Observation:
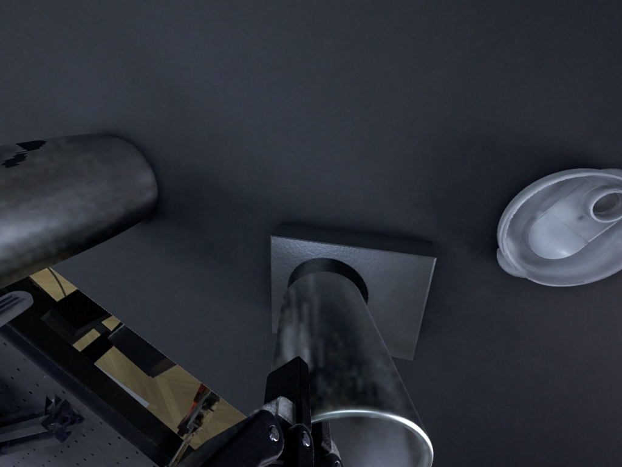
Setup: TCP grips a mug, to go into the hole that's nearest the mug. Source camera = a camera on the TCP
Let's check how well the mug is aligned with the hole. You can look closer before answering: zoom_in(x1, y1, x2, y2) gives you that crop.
zoom_in(100, 157, 410, 467)
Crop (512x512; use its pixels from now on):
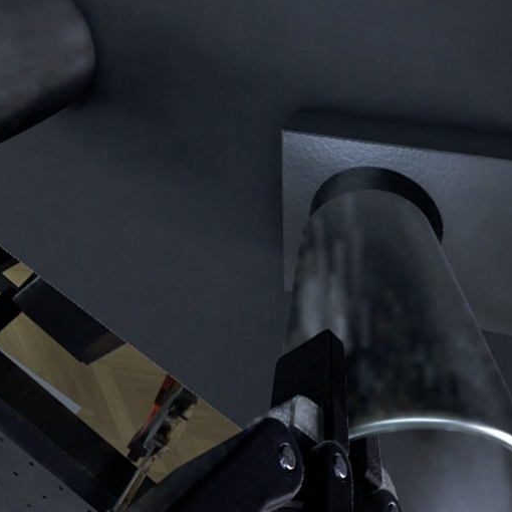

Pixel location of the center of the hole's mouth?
(374, 226)

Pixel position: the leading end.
(366, 244)

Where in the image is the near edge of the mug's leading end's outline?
(382, 189)

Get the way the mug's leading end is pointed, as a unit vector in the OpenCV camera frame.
[-0.06, -0.42, 0.91]

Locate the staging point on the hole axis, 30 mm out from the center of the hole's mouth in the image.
(362, 262)

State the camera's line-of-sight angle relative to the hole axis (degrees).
36

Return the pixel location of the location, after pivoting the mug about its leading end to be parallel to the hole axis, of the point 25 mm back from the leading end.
(355, 277)

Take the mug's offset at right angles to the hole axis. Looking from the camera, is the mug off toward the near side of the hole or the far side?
Far side

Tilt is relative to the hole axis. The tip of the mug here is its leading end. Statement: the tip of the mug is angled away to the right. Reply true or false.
false

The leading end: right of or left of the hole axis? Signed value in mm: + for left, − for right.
1.1

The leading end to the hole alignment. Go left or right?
Right
